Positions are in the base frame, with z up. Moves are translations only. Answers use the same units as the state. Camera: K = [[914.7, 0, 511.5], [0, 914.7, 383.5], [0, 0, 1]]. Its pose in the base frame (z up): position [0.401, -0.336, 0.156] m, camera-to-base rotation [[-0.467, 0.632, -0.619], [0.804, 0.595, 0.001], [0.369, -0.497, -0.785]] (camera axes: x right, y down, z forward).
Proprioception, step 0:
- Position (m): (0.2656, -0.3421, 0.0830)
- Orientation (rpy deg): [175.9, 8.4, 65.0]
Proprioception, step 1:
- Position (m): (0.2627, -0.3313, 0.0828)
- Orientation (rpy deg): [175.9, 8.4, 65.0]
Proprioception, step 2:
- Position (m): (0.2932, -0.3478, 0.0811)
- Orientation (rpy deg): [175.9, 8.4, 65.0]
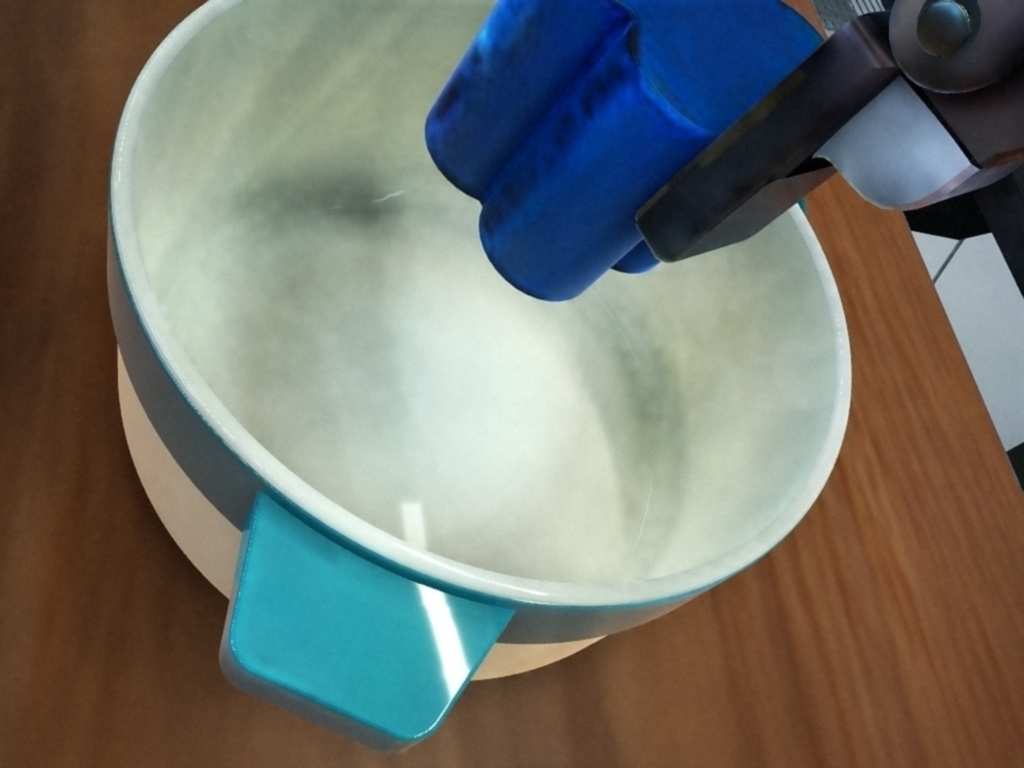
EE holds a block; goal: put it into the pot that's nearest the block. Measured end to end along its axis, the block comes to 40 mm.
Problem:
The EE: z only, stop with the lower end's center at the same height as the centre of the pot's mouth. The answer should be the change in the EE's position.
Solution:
(0.0000, 0.0000, -0.0059)

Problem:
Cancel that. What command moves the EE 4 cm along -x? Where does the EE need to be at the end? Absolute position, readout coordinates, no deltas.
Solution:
(0.2532, -0.3478, 0.0811)

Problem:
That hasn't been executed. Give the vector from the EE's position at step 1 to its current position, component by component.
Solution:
(0.0305, -0.0165, -0.0017)
